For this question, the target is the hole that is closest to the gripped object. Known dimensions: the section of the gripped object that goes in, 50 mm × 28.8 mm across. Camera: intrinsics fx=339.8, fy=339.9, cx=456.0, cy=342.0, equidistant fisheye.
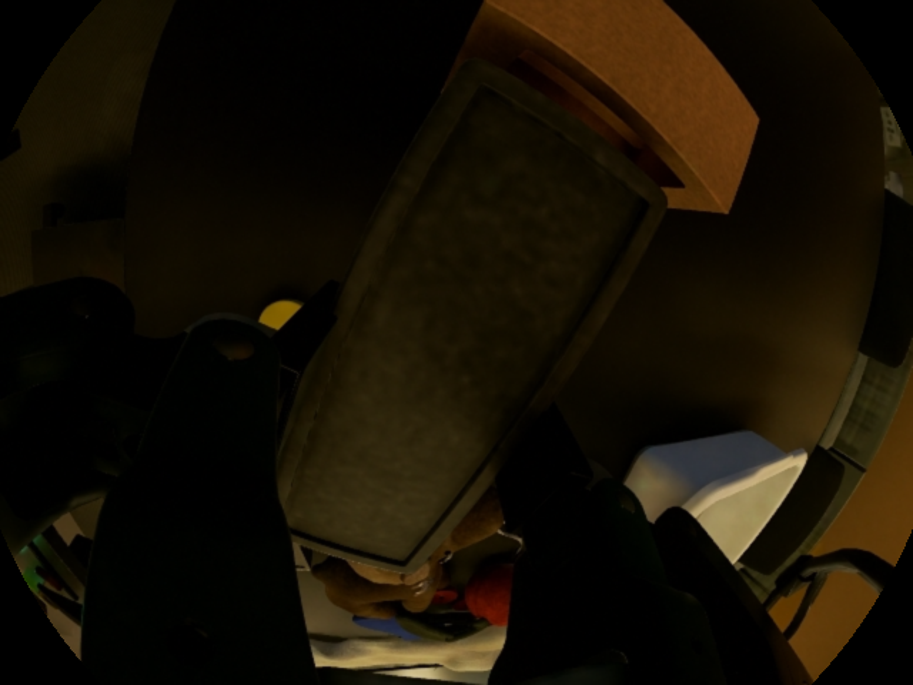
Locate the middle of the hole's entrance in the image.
(585, 130)
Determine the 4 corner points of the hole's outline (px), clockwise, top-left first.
(524, 46), (687, 187), (619, 188), (485, 91)
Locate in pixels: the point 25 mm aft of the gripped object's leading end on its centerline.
(503, 230)
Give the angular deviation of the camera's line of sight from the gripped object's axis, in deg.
65
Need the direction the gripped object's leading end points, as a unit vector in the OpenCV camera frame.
[0.47, -0.85, -0.24]
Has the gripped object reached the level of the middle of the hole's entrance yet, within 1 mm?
No
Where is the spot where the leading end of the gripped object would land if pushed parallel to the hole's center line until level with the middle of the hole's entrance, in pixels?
(575, 103)
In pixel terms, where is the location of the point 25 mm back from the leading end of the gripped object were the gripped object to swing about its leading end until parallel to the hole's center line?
(502, 230)
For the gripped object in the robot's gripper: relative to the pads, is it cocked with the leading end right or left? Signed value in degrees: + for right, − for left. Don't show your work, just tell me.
0
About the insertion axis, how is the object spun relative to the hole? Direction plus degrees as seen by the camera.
CCW 3°
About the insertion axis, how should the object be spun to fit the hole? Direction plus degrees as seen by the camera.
CW 3°
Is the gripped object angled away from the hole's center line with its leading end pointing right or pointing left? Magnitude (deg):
1 degree left
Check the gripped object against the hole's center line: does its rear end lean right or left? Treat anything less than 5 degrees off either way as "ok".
ok
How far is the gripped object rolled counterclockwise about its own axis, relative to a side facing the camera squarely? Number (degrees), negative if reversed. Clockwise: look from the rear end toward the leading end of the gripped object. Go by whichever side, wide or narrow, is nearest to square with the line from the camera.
-14
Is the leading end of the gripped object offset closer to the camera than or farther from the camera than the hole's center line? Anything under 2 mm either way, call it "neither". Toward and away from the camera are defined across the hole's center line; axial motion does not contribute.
Closer
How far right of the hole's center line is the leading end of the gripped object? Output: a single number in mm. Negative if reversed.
-5.3
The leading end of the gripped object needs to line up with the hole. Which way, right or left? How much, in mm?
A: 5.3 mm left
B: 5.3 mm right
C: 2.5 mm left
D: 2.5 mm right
B
